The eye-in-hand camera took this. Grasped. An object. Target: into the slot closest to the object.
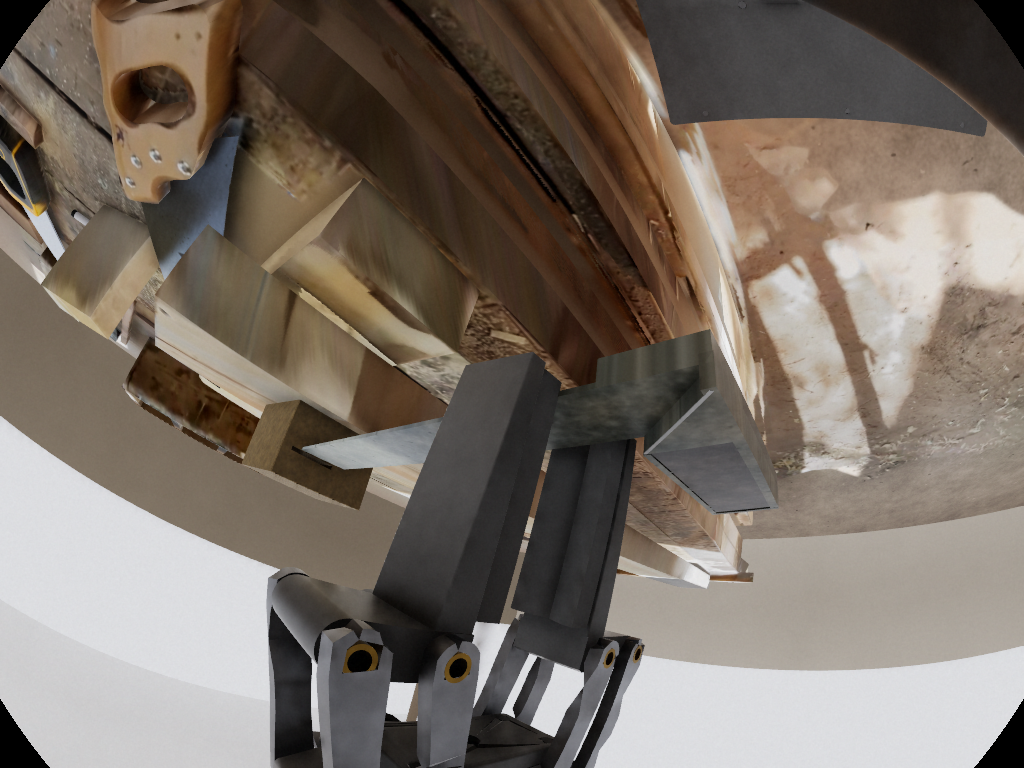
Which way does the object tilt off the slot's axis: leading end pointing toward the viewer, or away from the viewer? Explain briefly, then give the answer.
Leading end at (323, 458)
50 mm back along its center line: (365, 453)
If it were straight, that would be at (375, 463)
The difference has a component of 9.7 px toward the viewer
At about 1.79 px/mm, that's 9.7 / 1.79 = 5.4 mm
Its rear end leans asin(5.4 / 50) = 6° that way, so its leading end points away from the viewer
=> Away

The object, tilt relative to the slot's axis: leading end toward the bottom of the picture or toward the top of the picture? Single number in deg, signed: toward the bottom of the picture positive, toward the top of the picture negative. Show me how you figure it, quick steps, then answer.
Leading end at (323, 458)
50 mm back along its center line: (365, 453)
If it were straight, that would be at (375, 463)
The difference has a component of 9.7 px toward the top of the picture
At about 2.21 px/mm, that's 9.7 / 2.21 = 4.4 mm
Its rear end leans asin(4.4 / 50) = 5° that way, so its leading end points toward the bottom of the picture
=> +5

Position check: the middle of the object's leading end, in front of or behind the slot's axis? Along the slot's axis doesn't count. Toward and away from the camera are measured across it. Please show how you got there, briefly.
Leading end at (323, 458), slot at (312, 458)
Gap along the axis ≈ 10.8 mm
Pushed straight in, it lands at (314, 457)
Its miss has a component of 2.6 px away from the viewer
Scale that way ≈ 1.53 px/mm
Offset = 2.6 / 1.53 = 1.7 mm
=> Behind

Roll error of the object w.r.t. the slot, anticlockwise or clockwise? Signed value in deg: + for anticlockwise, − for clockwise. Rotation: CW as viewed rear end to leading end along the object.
0

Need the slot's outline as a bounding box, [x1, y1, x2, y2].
[291, 445, 332, 469]

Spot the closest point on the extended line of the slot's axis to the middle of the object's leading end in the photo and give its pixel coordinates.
(320, 459)
